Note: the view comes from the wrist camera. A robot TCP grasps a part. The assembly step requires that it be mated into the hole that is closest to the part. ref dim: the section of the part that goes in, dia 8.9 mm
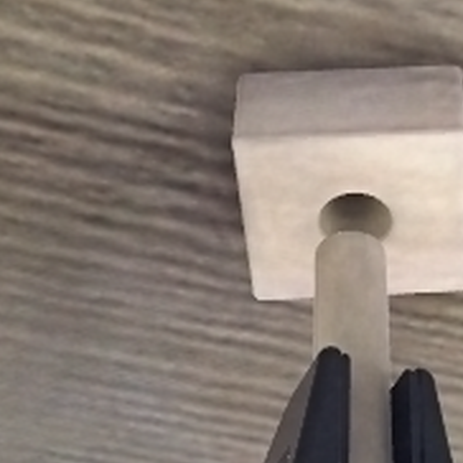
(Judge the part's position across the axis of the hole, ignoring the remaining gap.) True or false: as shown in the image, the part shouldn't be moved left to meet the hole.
True
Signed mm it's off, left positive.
0.7 mm
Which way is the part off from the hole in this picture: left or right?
left
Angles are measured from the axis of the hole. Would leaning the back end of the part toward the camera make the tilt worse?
No
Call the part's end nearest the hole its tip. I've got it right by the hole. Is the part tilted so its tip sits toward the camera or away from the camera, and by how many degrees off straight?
Tip toward the camera, 5°
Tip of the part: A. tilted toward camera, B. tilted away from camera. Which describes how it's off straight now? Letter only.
A
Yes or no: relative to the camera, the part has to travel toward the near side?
No
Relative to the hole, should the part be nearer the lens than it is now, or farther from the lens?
Farther
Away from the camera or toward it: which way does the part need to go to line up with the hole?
away
